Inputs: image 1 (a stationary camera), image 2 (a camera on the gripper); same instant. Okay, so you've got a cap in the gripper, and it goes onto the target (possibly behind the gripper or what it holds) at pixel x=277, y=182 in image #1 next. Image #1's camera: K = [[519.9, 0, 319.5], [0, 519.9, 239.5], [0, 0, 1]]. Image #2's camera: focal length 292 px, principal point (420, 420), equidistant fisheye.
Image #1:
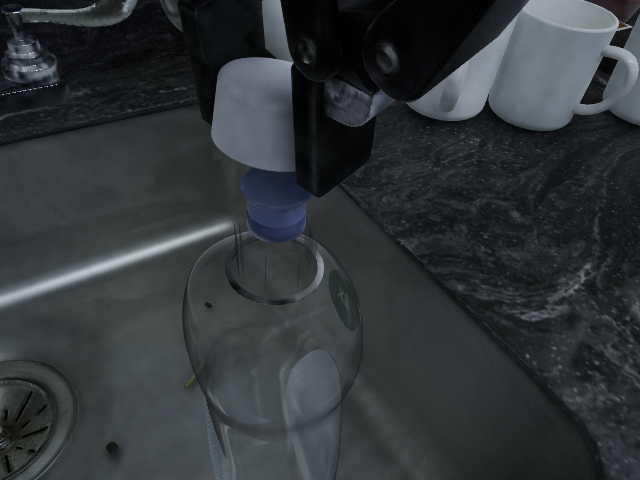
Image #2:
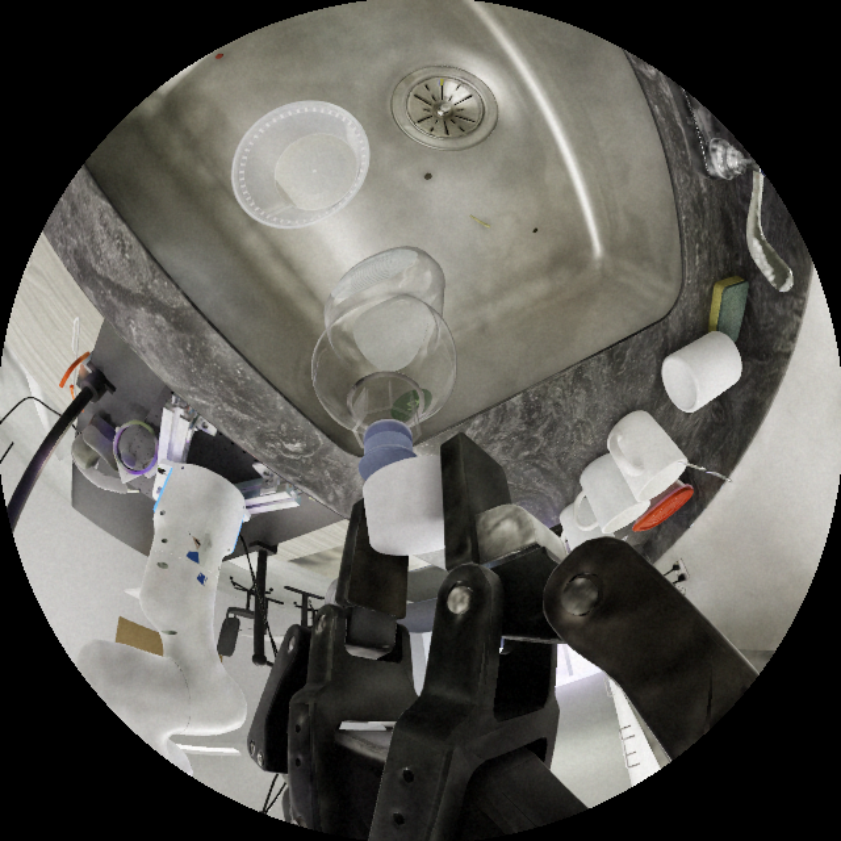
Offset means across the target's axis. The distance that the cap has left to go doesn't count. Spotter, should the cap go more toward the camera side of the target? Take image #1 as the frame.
Yes

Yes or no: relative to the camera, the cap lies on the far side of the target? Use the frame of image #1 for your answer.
Yes

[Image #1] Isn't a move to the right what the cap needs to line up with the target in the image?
Yes

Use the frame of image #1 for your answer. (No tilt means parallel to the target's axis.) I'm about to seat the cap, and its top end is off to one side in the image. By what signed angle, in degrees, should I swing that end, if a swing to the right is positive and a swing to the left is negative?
-8°

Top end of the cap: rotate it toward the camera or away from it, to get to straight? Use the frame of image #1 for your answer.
Toward

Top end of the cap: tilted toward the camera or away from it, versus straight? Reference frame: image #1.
Away

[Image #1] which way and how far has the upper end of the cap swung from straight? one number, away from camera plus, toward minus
+4°
